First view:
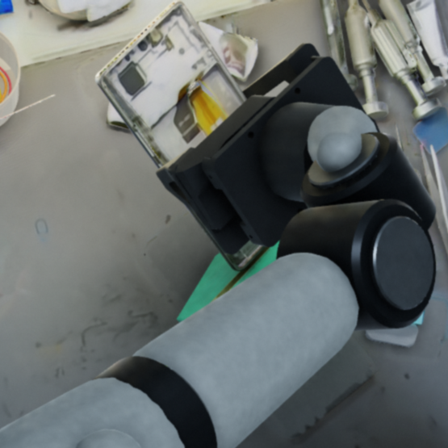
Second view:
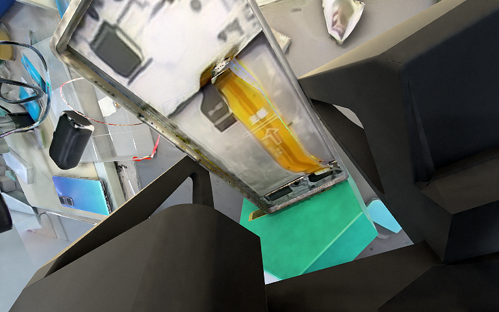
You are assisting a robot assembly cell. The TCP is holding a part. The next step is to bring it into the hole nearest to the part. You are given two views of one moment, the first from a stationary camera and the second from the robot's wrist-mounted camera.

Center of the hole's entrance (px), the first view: [252, 261]
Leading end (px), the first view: [274, 235]
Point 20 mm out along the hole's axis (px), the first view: [233, 239]
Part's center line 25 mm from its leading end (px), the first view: [254, 206]
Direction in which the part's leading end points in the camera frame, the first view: [0.49, 0.73, 0.47]
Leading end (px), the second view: [305, 195]
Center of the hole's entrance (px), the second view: [284, 202]
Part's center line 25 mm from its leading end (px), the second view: [290, 180]
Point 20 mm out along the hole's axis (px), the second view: [271, 189]
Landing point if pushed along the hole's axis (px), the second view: [306, 197]
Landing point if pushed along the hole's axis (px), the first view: [277, 238]
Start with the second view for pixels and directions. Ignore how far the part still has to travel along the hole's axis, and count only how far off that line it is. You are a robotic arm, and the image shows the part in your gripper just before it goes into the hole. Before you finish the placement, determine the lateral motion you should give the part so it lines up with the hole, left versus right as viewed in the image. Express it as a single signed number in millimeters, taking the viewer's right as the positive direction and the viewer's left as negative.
-16.9 mm
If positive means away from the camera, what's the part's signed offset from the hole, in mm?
-13.4 mm
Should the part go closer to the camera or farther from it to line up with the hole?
Farther
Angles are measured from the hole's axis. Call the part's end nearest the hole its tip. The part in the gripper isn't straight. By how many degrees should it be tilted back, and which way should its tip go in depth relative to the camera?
9°, tip toward the camera
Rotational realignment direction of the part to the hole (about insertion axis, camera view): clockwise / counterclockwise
clockwise
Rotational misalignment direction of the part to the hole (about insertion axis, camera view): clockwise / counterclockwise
counterclockwise
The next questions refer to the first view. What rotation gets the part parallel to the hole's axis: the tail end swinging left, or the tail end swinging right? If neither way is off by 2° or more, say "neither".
Left
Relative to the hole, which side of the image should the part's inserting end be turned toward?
Right
